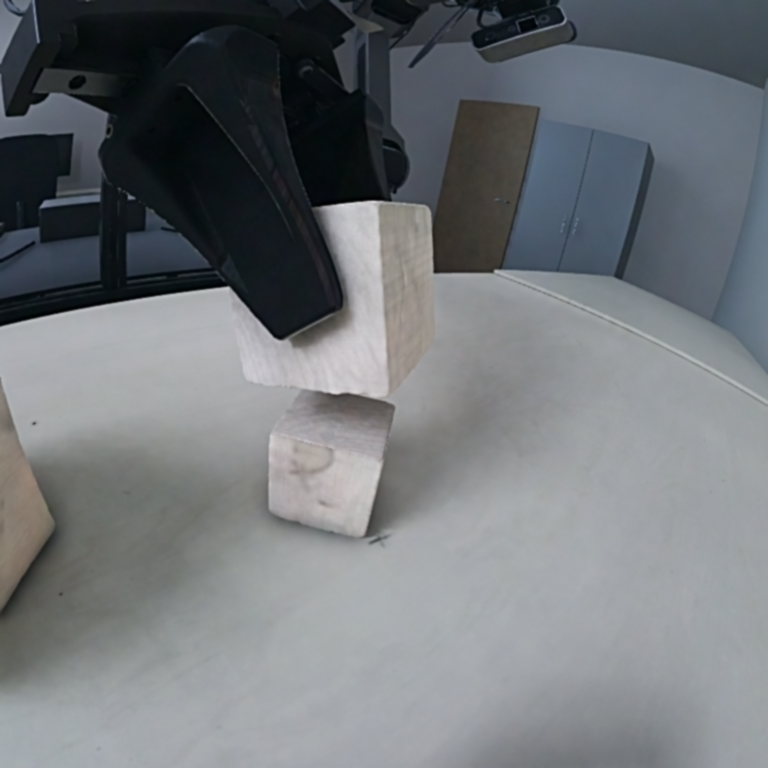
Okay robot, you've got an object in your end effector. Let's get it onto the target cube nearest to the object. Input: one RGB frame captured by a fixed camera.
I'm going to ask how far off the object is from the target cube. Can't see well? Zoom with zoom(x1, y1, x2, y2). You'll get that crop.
zoom(120, 110, 520, 510)
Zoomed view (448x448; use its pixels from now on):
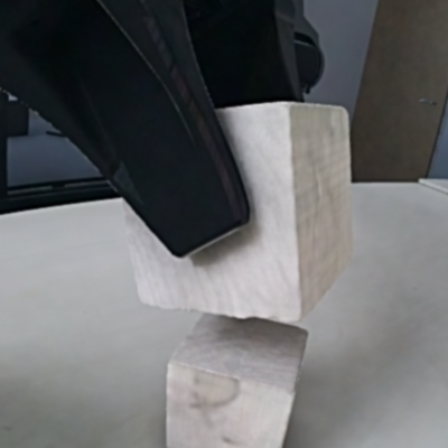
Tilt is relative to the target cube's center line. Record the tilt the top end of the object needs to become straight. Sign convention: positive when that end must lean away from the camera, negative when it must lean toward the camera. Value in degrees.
-5.1°
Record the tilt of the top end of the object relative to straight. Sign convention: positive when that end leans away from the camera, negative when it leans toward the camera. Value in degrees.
5.1°
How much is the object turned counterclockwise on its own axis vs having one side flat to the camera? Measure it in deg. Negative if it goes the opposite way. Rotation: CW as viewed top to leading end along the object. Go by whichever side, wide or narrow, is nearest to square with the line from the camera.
-27.8
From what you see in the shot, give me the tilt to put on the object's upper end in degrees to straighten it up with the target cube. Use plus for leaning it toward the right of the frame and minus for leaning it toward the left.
14.2°
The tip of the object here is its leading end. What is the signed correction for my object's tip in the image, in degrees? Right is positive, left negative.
-14.2°
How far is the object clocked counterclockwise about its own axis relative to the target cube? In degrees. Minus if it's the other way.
-13.2
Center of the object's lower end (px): (254, 281)
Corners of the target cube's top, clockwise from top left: (206, 302), (310, 327), (295, 393), (166, 360)
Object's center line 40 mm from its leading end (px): (241, 145)
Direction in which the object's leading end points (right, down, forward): [0.06, 0.92, 0.39]
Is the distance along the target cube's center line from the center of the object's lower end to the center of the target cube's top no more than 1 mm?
No
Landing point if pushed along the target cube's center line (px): (244, 341)
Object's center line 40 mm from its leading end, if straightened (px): (277, 147)
